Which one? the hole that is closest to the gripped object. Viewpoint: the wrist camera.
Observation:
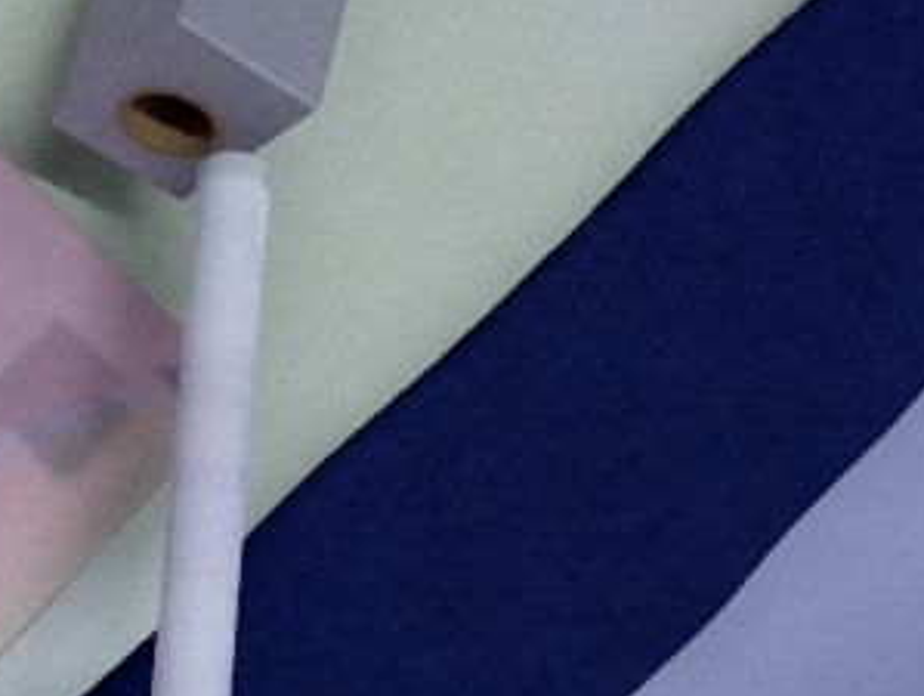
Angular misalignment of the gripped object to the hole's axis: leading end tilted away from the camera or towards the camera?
Towards

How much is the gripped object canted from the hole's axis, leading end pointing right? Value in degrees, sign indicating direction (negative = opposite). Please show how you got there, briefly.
Leading end at (235, 161)
50 mm back along its center line: (194, 649)
If it were straight, that would be at (109, 613)
The difference has a component of 95.3 px right
At about 10.87 px/mm, that's 95.3 / 10.87 = 8.8 mm
Its rear end leans asin(8.8 / 50) = 10° that way, so its leading end points left
=> -10

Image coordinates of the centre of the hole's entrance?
(169, 123)

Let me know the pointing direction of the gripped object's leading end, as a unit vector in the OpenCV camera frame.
[0.08, -0.96, 0.25]

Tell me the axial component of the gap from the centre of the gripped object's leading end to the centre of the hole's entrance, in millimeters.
2.8 mm

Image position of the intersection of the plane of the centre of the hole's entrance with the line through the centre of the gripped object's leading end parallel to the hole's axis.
(241, 139)
